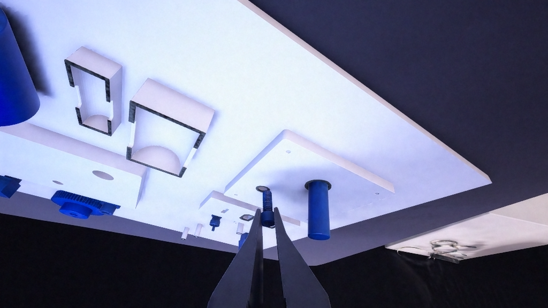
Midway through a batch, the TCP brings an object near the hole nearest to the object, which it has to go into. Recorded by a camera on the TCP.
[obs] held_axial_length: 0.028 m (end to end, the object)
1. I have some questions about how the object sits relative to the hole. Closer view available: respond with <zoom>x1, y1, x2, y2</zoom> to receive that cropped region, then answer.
<zoom>220, 150, 320, 250</zoom>
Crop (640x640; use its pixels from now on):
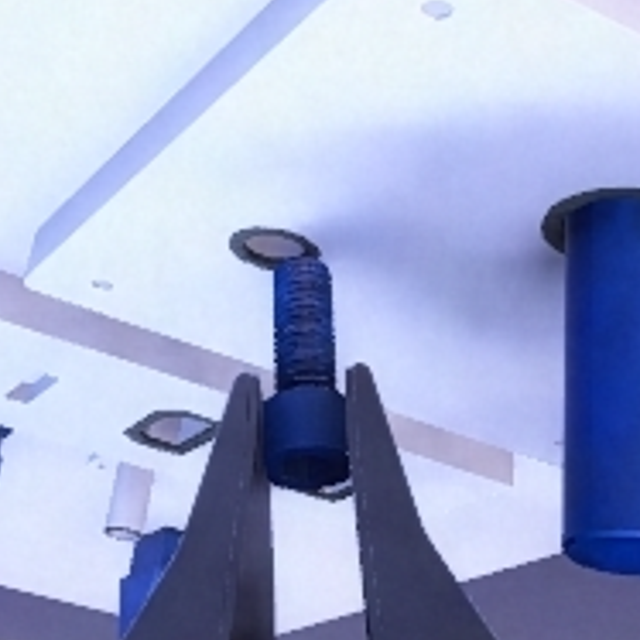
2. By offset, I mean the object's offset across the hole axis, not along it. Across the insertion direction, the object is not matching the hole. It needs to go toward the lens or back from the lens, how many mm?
Back from the lens, 5 mm.
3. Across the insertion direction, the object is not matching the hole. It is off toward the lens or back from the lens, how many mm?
Toward the lens, 5 mm.
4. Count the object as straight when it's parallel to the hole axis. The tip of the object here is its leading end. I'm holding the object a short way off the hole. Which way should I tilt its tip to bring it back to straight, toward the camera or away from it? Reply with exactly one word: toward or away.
toward
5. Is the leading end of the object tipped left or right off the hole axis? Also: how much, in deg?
left, 8°
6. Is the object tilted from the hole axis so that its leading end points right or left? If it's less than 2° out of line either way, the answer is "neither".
left
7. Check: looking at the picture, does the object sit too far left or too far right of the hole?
Too far right
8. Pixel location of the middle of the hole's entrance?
(274, 250)
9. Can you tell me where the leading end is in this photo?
(302, 273)
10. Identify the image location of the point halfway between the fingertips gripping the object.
(310, 403)
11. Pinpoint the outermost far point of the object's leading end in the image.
(300, 289)
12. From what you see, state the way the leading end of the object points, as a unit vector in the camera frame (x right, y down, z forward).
[-0.05, -0.73, 0.68]
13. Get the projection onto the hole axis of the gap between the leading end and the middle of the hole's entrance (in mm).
5 mm
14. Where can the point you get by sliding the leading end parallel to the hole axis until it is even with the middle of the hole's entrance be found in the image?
(307, 237)
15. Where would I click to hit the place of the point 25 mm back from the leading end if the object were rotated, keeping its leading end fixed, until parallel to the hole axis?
(277, 454)
